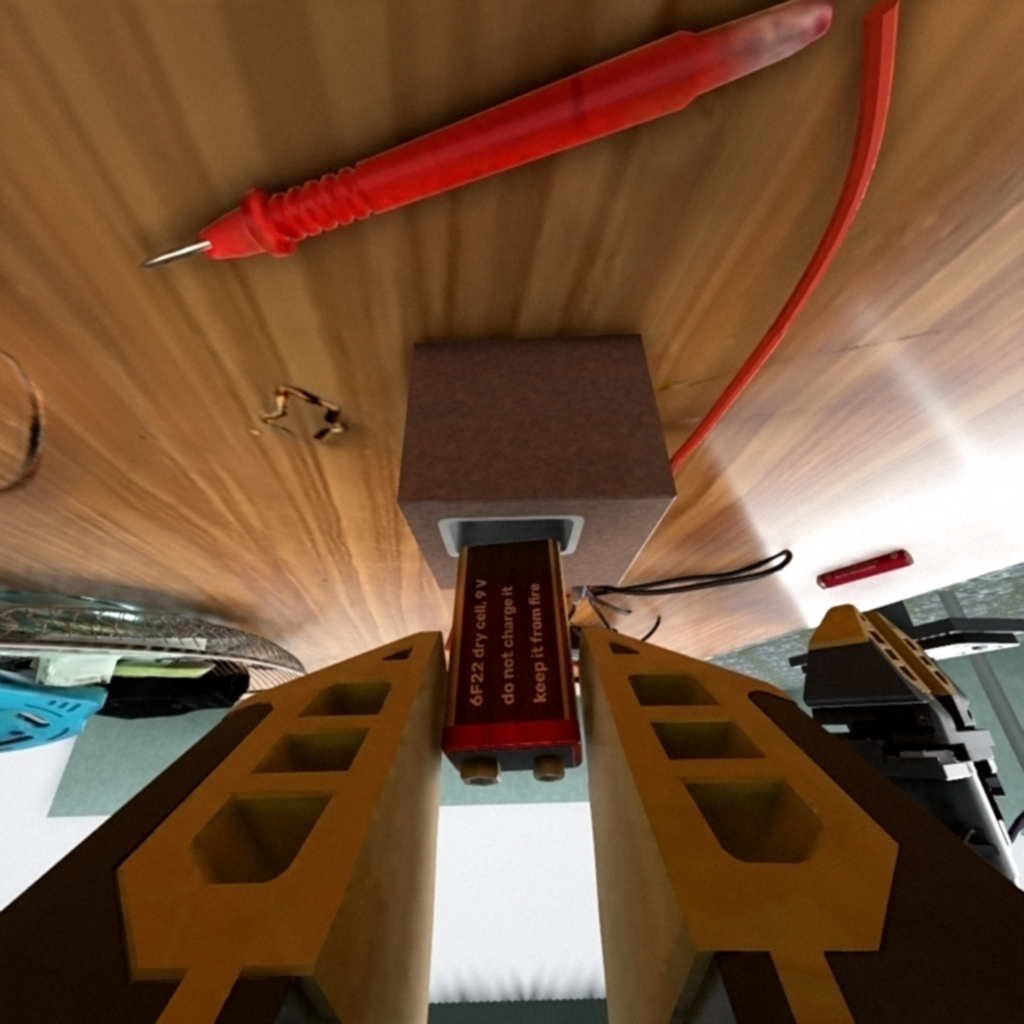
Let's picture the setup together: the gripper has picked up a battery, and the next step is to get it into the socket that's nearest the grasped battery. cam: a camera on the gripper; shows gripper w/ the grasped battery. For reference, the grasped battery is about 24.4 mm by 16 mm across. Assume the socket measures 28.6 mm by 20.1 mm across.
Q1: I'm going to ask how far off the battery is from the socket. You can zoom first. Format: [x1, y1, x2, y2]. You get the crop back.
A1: [330, 500, 680, 850]
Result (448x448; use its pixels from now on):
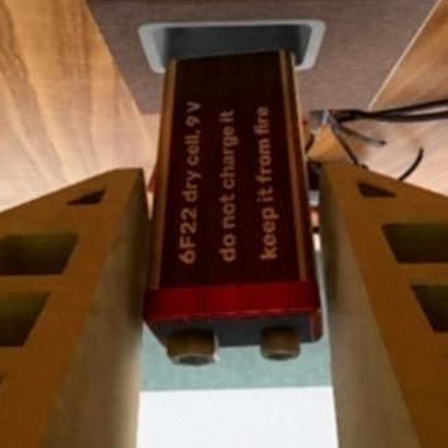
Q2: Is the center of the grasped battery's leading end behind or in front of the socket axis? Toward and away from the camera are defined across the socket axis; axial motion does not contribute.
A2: Behind
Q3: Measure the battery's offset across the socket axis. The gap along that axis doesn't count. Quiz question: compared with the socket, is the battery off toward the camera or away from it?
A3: Away from it
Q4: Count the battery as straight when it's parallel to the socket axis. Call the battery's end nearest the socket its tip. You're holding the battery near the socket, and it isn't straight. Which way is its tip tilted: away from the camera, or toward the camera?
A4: away
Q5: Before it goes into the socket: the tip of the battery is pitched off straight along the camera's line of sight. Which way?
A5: Away from the lens
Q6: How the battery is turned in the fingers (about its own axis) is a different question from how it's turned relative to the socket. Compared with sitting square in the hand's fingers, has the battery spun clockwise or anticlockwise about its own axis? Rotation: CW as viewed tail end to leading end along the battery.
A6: Anticlockwise
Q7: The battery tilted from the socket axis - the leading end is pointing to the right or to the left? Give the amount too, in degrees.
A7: Right, 1°
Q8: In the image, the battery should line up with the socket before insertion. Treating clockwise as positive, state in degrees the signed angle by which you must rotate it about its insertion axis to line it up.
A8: +7°
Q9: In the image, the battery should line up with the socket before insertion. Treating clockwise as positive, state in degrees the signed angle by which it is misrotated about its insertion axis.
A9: -7°
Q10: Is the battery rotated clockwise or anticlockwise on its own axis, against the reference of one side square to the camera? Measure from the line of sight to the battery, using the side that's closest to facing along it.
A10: Anticlockwise
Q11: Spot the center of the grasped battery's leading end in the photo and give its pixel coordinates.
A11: (232, 77)
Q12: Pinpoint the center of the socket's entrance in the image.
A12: (232, 49)
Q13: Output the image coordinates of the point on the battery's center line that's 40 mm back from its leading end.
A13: (235, 293)
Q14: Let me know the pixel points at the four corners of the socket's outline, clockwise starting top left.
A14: (149, 27), (314, 23), (302, 67), (162, 71)
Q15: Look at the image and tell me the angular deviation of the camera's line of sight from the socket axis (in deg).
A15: 66°
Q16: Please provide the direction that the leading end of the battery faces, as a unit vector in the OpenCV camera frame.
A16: [-0.01, -0.72, 0.70]
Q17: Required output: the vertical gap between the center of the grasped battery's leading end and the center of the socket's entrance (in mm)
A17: 3.3 mm
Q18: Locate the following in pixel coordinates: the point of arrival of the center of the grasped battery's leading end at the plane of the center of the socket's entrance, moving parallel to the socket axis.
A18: (232, 61)
